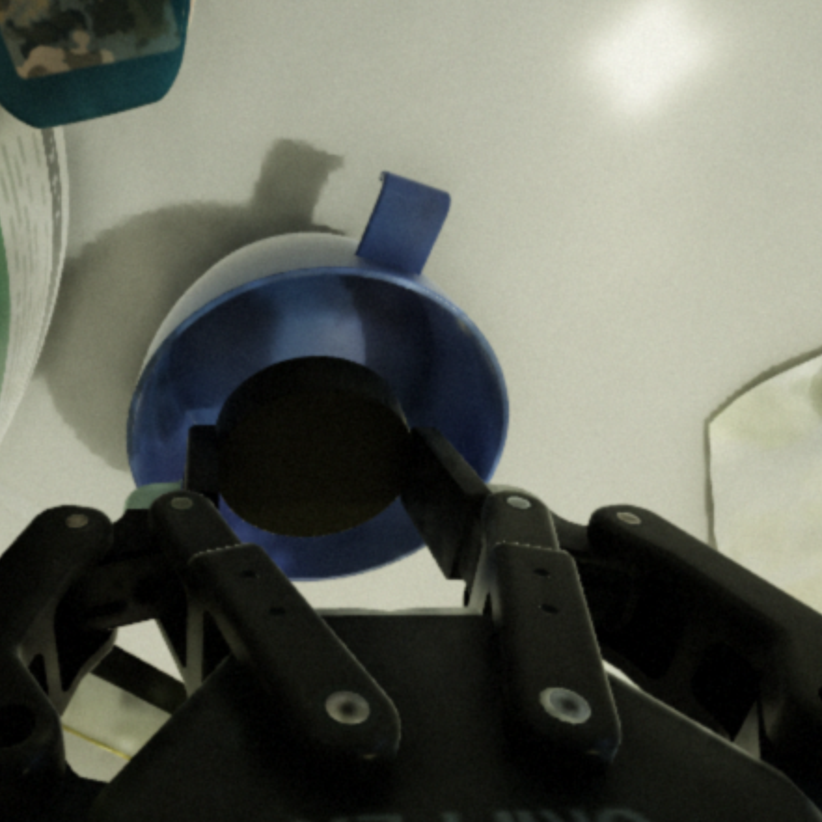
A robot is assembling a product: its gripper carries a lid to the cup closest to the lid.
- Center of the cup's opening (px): (315, 451)
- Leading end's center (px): (307, 434)
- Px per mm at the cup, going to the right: 3.6
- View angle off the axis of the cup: 35.6 deg
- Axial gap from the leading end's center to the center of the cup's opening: 7.2 mm
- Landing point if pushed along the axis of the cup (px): (305, 419)
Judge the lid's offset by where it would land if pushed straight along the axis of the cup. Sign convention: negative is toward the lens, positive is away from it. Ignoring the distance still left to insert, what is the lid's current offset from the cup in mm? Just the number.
-10.9
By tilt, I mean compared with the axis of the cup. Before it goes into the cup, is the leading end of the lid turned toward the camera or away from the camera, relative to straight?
toward
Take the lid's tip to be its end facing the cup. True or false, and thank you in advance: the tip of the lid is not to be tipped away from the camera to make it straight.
False
